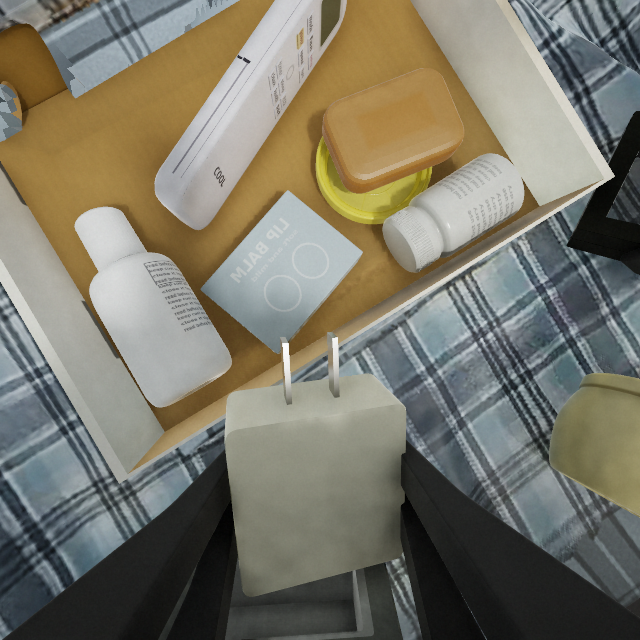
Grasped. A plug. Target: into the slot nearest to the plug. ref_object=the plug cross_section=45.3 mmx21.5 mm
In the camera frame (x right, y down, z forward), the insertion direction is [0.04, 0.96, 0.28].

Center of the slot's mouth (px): [279, 591]

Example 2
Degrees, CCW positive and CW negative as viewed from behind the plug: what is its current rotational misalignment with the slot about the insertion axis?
11°
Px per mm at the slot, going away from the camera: 3.4
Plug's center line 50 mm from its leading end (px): [311, 393]

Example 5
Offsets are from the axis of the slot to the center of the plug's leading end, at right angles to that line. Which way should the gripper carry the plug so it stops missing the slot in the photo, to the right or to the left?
It should carry it to the left.

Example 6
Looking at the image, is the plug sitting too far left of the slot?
No

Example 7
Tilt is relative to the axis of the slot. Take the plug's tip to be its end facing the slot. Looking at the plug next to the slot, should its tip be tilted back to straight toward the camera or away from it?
Its tip should be tilted back away from the camera.

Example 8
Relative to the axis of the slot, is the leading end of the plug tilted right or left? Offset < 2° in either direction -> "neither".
neither

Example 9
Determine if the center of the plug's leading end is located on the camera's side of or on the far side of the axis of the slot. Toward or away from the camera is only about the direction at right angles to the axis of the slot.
Far side

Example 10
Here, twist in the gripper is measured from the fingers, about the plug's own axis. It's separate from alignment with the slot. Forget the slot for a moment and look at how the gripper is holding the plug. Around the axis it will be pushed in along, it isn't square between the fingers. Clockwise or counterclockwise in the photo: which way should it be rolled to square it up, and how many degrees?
clockwise, 12 degrees
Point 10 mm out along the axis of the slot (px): [277, 566]
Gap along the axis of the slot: 13.0 mm
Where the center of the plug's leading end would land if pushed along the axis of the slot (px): [320, 577]
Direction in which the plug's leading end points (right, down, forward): [0.04, 0.97, 0.23]

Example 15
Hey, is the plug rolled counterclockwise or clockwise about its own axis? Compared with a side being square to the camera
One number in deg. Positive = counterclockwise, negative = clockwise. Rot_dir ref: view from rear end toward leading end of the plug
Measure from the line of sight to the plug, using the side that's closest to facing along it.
+11
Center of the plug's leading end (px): [319, 545]
